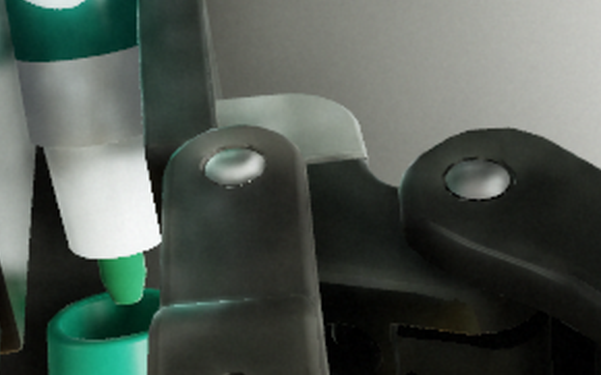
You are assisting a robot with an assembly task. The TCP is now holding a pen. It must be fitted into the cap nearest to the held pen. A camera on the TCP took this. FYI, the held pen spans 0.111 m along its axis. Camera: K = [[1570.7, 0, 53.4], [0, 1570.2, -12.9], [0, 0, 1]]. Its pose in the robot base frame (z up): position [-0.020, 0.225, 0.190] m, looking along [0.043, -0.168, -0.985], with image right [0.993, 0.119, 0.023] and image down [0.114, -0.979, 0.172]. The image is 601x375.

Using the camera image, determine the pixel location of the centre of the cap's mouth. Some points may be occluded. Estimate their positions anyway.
(115, 315)
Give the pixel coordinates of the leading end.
(127, 300)
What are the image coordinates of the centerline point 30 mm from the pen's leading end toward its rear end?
(85, 47)
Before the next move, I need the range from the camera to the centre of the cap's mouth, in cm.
18.6 cm
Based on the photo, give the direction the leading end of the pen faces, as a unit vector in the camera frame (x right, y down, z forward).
[0.16, 0.97, 0.16]
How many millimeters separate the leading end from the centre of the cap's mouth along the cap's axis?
2.3 mm
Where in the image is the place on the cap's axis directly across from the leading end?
(112, 297)
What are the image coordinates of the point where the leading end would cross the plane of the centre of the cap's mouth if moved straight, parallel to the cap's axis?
(130, 319)
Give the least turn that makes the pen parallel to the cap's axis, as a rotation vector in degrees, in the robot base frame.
[1, 0, 0]
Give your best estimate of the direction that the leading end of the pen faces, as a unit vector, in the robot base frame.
[0.28, -0.96, 0.02]
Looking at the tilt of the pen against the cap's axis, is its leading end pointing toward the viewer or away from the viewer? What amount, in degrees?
toward, 1 deg
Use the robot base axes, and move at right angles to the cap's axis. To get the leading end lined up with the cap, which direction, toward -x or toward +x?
-x
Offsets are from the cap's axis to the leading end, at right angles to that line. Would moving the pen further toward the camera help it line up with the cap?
No
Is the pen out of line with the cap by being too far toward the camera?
Yes
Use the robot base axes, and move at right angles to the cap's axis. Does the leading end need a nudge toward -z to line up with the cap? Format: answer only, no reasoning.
yes
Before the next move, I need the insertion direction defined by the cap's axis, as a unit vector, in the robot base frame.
[0.28, -0.96, 0.00]
